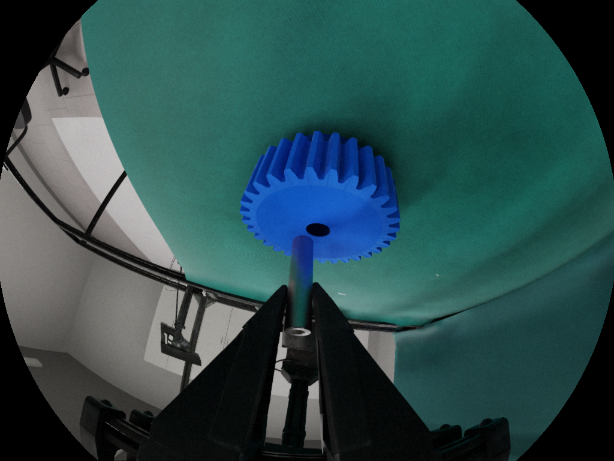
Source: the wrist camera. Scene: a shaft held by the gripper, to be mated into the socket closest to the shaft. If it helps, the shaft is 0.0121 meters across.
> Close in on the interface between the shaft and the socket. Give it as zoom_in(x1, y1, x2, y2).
zoom_in(240, 210, 370, 340)
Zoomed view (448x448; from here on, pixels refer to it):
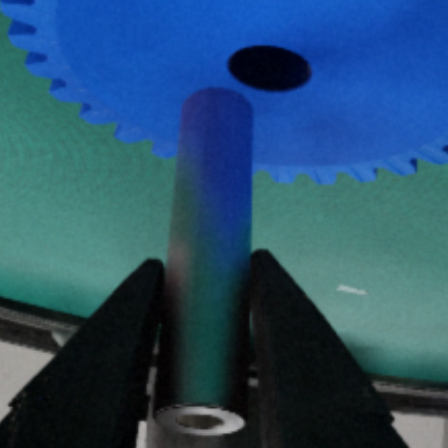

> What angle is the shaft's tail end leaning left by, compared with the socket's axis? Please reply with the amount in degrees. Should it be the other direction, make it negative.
-5

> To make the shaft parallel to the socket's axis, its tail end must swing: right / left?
Left

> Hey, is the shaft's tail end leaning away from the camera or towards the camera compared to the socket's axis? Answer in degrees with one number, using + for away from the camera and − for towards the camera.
-14

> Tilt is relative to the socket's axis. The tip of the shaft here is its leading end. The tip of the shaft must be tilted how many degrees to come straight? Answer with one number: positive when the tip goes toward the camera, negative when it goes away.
+14°

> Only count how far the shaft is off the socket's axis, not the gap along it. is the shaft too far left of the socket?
yes

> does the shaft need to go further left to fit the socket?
no

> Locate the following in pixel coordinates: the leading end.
(217, 111)

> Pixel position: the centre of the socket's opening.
(269, 70)

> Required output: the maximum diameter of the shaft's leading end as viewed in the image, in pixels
72 px

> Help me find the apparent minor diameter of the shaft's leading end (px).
49 px

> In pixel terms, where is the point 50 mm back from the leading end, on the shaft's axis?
(201, 397)

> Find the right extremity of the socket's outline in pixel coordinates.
(308, 76)

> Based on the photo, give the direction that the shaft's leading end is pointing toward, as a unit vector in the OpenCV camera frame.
[0.03, -0.70, 0.72]

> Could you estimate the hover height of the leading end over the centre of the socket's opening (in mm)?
10 mm

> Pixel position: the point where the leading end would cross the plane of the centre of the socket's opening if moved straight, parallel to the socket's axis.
(225, 63)
